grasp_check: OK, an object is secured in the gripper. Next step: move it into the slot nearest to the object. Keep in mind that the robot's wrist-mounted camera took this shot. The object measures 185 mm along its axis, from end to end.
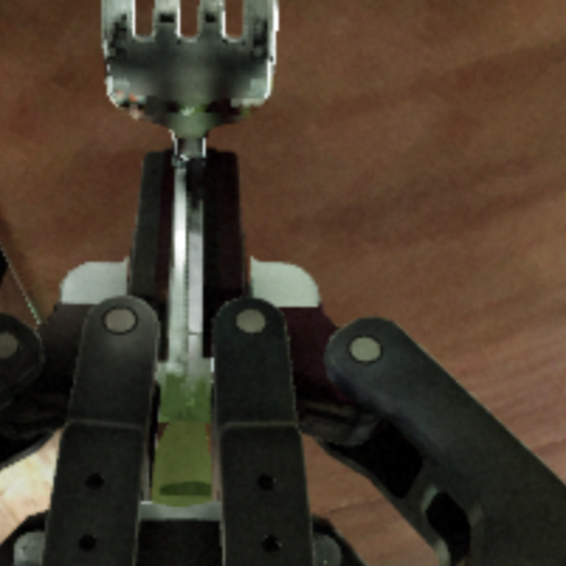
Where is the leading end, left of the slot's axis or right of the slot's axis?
left

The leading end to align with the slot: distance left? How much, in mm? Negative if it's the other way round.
-3.9

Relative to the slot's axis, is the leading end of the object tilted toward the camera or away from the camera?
away

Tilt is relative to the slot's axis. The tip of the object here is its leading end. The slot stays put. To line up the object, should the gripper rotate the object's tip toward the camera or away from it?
Rotate the tip 22° toward the camera.

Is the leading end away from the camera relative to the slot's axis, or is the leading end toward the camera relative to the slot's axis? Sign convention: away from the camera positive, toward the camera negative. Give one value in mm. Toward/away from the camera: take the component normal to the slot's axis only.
1.9

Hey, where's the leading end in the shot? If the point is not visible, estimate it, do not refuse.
(184, 420)

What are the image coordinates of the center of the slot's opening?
(194, 488)

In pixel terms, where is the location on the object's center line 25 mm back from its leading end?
(184, 380)

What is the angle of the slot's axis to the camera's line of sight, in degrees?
43

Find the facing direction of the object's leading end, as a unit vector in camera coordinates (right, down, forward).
[0.01, 0.74, 0.68]

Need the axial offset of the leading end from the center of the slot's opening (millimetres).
27.8

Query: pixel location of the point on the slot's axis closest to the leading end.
(197, 425)

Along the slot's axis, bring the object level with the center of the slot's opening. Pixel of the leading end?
(181, 483)

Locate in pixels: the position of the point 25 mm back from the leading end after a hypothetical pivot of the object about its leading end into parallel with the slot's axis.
(186, 354)
